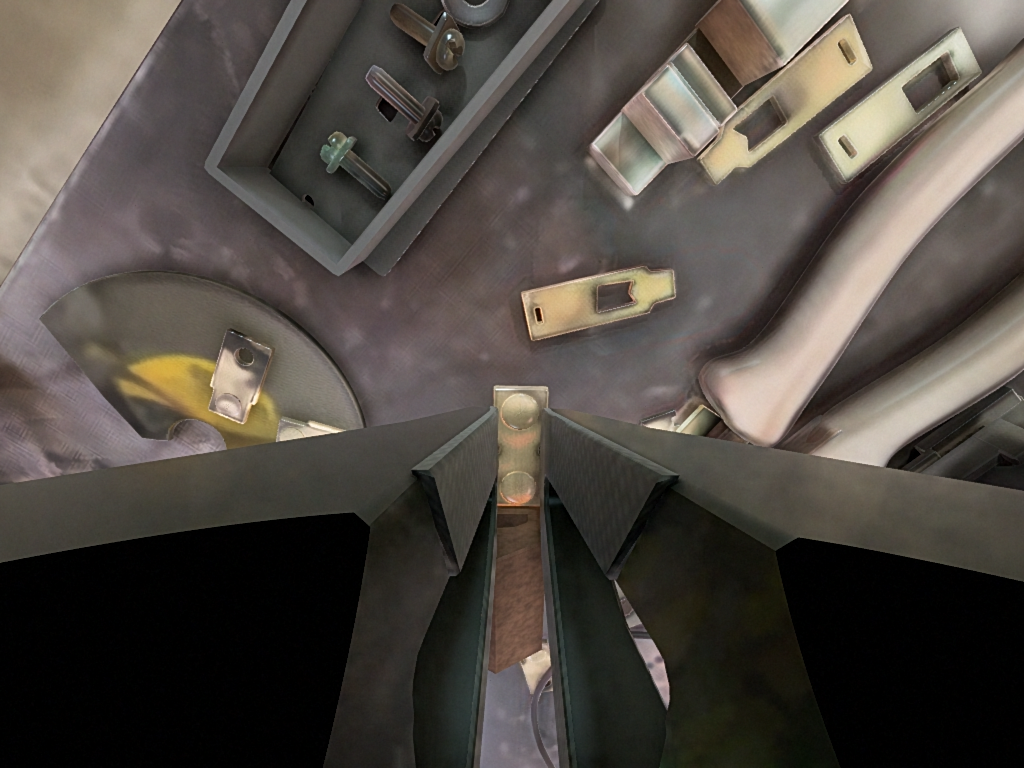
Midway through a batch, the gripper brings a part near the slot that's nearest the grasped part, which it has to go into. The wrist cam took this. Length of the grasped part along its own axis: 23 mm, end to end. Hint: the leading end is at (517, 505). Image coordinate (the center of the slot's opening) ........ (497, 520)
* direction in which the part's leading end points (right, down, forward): [-0.02, 0.95, 0.30]

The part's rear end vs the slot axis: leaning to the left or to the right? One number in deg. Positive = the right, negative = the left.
0.6

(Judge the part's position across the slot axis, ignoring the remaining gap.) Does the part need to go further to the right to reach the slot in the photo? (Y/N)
N

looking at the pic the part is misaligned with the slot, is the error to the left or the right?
to the right
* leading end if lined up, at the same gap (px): (497, 516)

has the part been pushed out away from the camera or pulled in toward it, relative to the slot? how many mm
pushed out away from the camera, 3.4 mm

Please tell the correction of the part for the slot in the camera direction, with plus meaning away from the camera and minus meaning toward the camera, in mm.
-3.4 mm
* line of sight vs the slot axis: 52.4°

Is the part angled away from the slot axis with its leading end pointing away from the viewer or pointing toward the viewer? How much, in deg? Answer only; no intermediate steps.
3.5° toward

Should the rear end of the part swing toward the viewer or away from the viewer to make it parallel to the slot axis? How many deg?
3.5° toward
